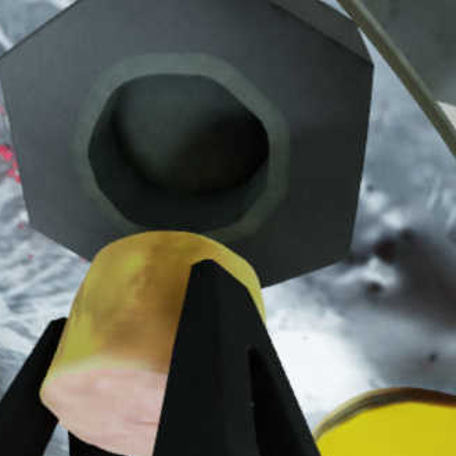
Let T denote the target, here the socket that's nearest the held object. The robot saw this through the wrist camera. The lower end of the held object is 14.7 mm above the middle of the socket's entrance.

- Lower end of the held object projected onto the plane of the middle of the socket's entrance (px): (188, 241)
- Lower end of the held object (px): (173, 284)
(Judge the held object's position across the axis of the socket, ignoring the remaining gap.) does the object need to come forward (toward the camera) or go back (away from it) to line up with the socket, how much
forward, 19 mm
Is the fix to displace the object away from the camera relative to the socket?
No
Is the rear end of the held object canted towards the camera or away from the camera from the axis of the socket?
Away
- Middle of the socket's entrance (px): (176, 161)
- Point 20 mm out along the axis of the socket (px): (151, 215)
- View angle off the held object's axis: 50°
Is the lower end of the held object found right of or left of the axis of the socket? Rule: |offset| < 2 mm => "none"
Right
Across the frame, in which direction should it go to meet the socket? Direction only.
left
